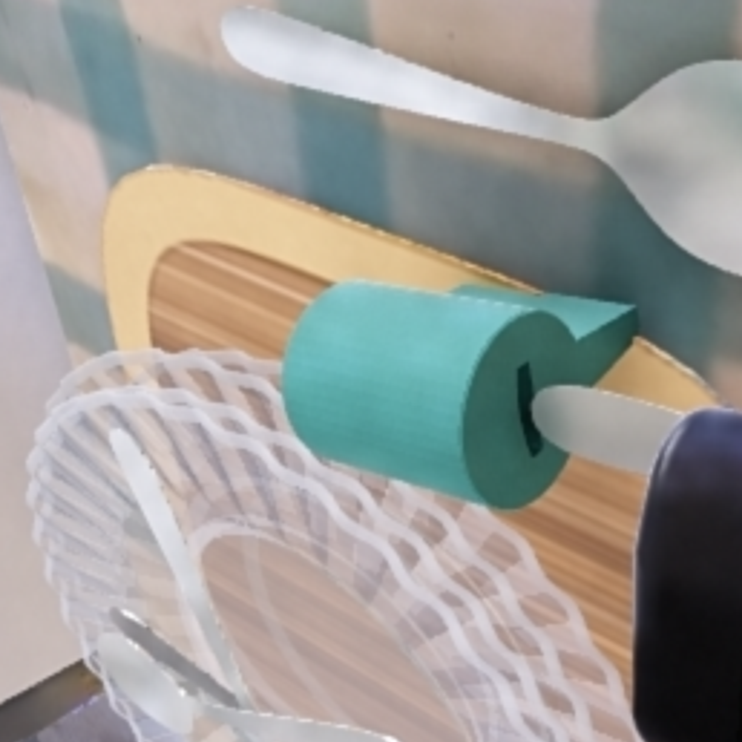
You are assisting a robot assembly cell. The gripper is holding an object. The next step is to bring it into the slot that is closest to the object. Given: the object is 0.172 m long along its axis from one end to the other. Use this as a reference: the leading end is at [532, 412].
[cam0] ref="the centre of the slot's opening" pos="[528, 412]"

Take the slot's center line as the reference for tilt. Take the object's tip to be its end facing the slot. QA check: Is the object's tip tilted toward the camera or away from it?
The tip is tilted 5.4° toward the camera.
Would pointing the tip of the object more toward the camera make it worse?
Yes
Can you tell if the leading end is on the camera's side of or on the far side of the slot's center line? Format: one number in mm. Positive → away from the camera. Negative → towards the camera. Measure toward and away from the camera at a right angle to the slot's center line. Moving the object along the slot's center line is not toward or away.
-2.9
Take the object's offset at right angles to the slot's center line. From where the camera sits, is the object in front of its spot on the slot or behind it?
in front
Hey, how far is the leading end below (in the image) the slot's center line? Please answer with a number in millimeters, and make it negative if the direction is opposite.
-0.2
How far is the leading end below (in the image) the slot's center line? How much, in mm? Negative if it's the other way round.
-0.2
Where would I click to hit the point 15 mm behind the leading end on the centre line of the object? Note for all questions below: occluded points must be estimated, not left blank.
[604, 428]
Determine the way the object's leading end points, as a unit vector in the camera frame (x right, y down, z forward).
[-0.87, -0.21, 0.44]
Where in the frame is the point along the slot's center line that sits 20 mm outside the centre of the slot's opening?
[617, 432]
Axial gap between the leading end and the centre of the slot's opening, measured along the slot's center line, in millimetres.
3.0 mm
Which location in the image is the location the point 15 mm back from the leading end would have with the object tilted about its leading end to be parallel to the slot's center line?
[600, 427]
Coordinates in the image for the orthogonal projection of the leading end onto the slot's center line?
[541, 415]
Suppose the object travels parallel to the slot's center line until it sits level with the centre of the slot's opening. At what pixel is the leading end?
[519, 409]
